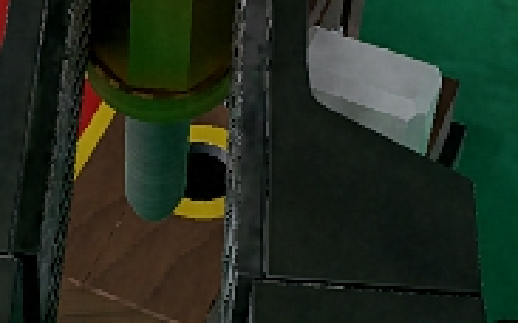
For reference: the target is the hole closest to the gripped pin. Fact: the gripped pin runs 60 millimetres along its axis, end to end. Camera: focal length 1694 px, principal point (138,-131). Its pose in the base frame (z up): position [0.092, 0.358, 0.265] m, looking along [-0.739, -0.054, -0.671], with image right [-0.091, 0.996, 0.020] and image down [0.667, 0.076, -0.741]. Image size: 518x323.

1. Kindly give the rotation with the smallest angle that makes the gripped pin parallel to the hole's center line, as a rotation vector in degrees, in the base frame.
[0, -5, 0]
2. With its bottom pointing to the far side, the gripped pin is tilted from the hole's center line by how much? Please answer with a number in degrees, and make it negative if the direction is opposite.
5
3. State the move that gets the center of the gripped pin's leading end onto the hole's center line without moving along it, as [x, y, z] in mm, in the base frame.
[-14.5, 4.3, 0.0]
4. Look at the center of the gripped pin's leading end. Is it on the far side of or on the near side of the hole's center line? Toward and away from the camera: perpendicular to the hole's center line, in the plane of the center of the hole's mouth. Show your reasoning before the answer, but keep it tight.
Bottom at (153,204), hole at (200,170)
Gap along the axis ≈ 12.6 mm
Pushed straight in, it lands at (150,277)
Its miss has a component of 110.1 px to the near side
Scale that way ≈ 7.67 px/mm
Offset = 110.1 / 7.67 = 14.4 mm
Answer: near side
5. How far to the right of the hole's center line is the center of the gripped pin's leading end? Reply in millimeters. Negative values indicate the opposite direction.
-4.7
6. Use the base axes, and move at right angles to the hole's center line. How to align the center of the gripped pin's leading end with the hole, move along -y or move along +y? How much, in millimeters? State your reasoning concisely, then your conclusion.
Move right ≈ 4.7 mm, along [-0.03, 1.00, 0.00]
Move to the far side ≈ 14.3 mm, along [-1.00, -0.03, 0.00]
y: 4.7 × 1.0 + 14.3 × -0.03 = 4.3 mm
Answer: +y, 4.3 mm
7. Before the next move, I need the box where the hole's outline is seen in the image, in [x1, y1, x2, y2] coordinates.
[168, 144, 233, 197]
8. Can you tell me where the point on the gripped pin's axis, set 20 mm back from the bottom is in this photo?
(159,86)
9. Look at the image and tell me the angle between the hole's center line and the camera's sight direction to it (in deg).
38°
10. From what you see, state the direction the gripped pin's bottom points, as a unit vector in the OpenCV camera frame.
[-0.02, 0.68, 0.73]
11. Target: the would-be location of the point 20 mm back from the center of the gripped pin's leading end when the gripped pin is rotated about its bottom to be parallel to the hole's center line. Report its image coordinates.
(159,71)
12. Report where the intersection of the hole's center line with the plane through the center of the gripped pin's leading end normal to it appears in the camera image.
(205,96)
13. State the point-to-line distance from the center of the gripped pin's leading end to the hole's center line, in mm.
15.1 mm
